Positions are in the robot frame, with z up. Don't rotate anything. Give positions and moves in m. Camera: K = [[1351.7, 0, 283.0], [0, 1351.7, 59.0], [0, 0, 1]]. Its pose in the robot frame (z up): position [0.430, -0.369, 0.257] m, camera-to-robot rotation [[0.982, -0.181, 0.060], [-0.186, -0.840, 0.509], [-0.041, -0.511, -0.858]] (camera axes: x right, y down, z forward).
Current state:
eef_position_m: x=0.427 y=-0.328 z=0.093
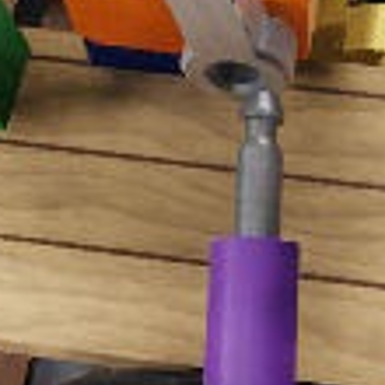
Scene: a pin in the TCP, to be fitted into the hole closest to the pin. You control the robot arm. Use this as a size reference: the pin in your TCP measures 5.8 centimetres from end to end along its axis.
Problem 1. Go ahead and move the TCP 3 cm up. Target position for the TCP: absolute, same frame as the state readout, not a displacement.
x=0.427 y=-0.328 z=0.123
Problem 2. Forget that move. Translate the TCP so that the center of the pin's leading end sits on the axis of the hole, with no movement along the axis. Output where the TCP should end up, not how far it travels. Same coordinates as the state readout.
x=0.423 y=-0.327 z=0.093
